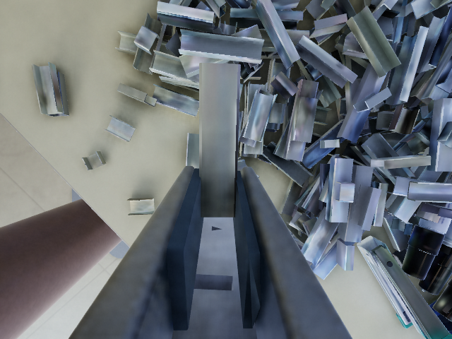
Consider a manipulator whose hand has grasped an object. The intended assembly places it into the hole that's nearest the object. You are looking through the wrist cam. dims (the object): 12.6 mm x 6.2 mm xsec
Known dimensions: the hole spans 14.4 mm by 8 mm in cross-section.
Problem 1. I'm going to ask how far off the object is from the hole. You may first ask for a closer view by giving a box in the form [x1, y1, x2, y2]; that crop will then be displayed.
[30, 59, 310, 339]
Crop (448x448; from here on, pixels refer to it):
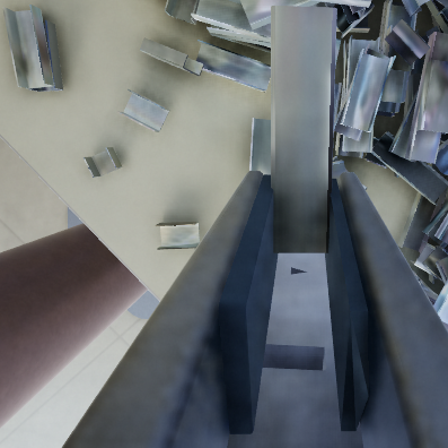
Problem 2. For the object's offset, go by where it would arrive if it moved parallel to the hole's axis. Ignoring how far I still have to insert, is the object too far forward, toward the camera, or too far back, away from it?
It's too far back.
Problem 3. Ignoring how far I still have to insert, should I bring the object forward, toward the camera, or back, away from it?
I should bring it forward.
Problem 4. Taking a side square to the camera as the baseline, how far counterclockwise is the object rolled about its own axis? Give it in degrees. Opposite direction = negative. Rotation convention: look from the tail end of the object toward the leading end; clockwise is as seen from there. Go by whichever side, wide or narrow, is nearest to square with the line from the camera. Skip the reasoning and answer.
0
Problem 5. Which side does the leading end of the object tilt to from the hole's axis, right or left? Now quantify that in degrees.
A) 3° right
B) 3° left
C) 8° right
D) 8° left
A
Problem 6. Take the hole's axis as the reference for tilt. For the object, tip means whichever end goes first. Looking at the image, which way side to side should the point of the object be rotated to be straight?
Left
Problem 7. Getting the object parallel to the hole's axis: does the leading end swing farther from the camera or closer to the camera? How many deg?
4° closer
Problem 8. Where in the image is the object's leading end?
[300, 247]
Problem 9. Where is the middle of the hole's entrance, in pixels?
[292, 356]
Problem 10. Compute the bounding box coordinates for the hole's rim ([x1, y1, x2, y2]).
[256, 343, 326, 370]
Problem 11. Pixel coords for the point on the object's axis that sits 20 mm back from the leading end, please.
[301, 156]
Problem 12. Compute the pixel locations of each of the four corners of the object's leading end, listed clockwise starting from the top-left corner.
[272, 242], [327, 242], [330, 253], [270, 252]
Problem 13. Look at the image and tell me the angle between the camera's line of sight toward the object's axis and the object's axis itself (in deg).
69
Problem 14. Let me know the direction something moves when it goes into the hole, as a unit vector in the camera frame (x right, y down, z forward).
[-0.08, 0.99, 0.09]
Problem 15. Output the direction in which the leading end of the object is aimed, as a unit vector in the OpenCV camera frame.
[-0.02, 0.99, 0.15]
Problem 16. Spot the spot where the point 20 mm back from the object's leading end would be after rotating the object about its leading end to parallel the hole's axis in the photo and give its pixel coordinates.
[307, 156]
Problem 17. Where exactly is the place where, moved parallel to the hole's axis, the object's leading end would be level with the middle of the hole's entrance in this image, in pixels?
[293, 345]
